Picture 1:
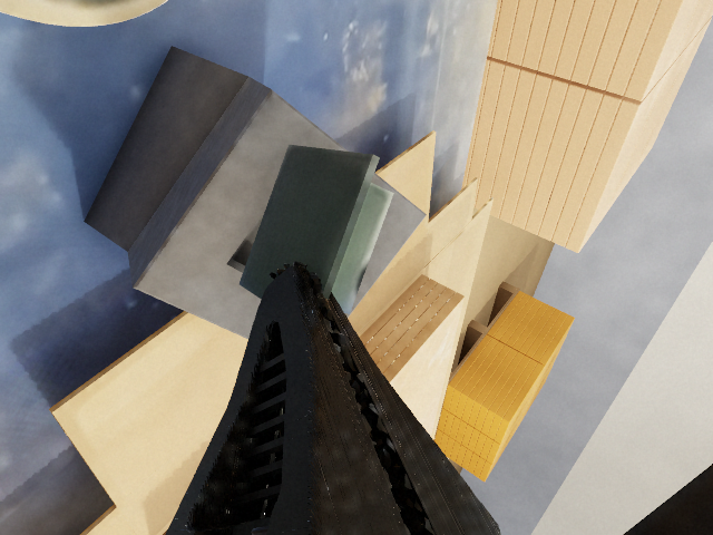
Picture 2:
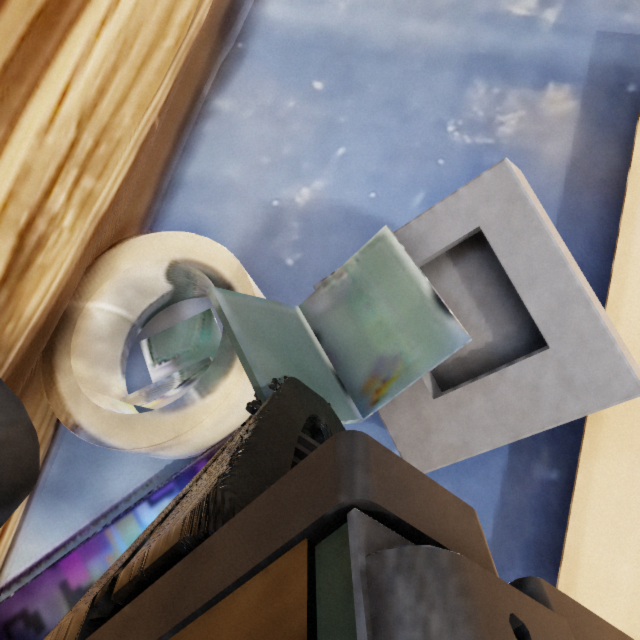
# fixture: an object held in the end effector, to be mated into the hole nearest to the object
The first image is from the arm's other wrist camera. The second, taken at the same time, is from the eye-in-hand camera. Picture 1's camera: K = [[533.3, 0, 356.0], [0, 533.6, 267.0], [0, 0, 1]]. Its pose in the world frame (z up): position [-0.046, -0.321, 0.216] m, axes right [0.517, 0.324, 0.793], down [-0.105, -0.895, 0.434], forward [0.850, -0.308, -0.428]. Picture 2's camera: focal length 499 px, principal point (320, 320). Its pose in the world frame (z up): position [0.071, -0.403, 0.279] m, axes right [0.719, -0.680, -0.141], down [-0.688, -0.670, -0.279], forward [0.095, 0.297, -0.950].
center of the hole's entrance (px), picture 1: (306, 242)
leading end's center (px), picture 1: (319, 235)
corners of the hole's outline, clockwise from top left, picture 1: (298, 163), (379, 222), (313, 310), (226, 264)
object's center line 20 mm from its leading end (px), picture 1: (354, 247)
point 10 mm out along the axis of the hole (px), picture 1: (315, 252)
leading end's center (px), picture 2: (375, 323)
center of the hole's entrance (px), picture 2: (455, 316)
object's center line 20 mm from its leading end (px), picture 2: (342, 316)
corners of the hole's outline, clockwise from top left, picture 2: (374, 289), (479, 226), (549, 348), (433, 399)
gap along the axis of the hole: 30 mm
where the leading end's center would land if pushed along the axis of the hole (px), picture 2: (408, 312)
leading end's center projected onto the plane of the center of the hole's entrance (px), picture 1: (291, 204)

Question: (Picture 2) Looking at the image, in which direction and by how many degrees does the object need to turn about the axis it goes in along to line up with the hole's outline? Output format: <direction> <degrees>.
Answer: clockwise 11

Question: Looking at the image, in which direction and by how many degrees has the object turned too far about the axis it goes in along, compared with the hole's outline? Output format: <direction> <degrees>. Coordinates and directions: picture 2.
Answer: counterclockwise 11

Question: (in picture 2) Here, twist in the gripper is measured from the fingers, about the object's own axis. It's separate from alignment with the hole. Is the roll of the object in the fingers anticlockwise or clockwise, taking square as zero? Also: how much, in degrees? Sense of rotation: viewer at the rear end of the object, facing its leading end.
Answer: clockwise, 2°

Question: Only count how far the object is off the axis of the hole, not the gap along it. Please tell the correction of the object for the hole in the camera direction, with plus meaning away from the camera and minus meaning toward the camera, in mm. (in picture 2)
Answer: -16 mm

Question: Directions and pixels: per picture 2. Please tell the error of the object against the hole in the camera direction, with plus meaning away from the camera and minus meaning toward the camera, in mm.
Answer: +16 mm

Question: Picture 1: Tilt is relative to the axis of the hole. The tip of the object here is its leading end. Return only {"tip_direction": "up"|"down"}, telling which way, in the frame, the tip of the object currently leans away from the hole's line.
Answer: {"tip_direction": "down"}

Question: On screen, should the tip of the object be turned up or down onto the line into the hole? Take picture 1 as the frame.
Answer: up
